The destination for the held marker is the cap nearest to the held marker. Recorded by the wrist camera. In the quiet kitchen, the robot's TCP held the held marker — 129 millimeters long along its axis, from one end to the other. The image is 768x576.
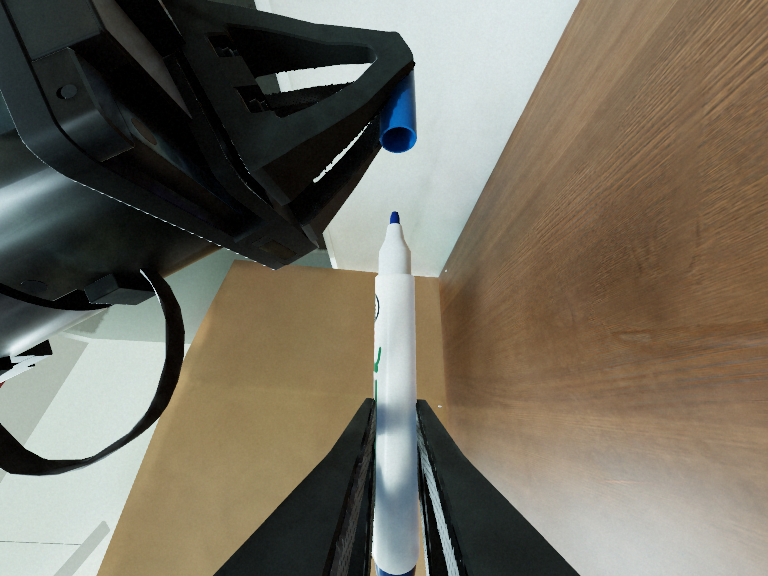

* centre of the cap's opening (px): x=398, y=140
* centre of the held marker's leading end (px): x=394, y=211
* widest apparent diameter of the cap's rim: 33 px
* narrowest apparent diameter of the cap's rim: 24 px
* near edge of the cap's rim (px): x=398, y=127
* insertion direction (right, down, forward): [-0.01, -0.99, 0.13]
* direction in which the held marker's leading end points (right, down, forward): [0.01, -0.99, 0.14]
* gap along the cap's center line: 29.4 mm
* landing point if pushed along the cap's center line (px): x=394, y=146
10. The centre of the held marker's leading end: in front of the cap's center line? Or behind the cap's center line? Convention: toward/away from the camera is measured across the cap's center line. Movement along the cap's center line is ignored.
behind
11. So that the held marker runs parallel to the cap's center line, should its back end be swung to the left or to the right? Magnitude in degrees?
right, 1°
